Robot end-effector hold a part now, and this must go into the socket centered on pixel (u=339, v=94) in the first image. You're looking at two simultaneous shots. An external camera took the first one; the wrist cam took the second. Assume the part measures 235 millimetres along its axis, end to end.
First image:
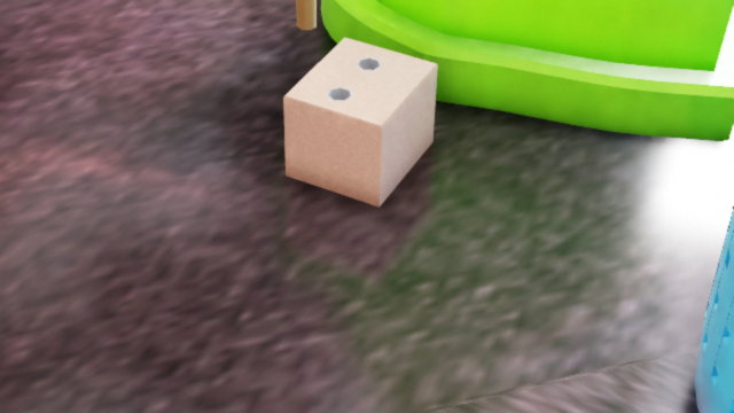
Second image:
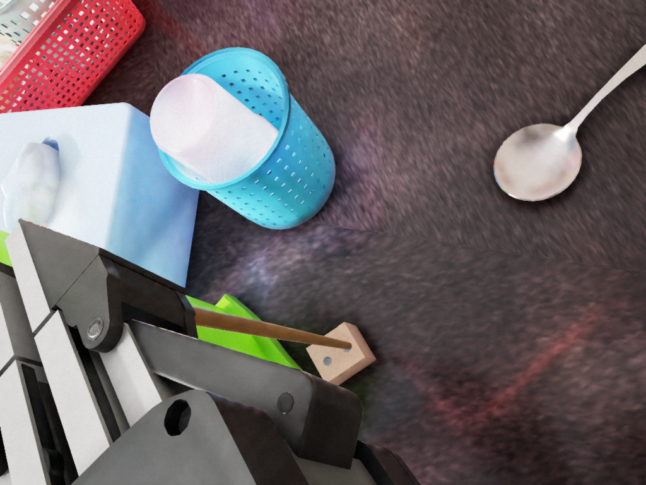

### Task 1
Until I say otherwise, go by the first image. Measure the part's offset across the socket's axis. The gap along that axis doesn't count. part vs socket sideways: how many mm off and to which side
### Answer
7.7 mm, left
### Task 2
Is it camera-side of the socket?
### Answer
Yes.
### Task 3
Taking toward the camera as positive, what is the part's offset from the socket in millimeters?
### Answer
3.3 mm
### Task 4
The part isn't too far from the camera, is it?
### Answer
No, it isn't.
